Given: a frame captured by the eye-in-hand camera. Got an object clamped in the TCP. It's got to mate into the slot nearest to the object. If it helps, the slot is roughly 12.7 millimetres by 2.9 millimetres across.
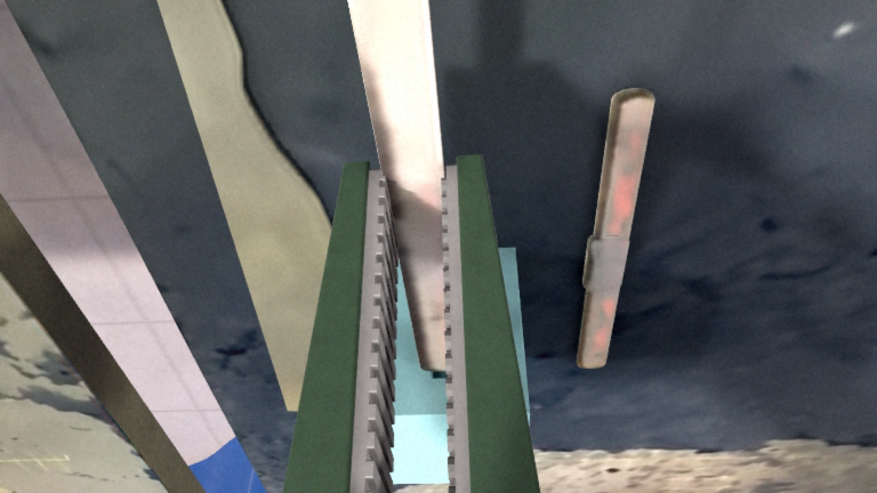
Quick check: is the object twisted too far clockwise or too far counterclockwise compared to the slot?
counterclockwise
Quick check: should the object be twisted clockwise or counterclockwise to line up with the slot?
clockwise
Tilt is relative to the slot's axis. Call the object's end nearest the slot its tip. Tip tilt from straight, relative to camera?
8° away from the camera.
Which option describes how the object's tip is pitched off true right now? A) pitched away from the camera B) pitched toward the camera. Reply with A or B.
A
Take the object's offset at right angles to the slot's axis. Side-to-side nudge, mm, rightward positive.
3 mm
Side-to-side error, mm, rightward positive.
-3 mm
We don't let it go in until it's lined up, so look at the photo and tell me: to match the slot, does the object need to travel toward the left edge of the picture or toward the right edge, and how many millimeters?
Toward the right edge, 3 mm
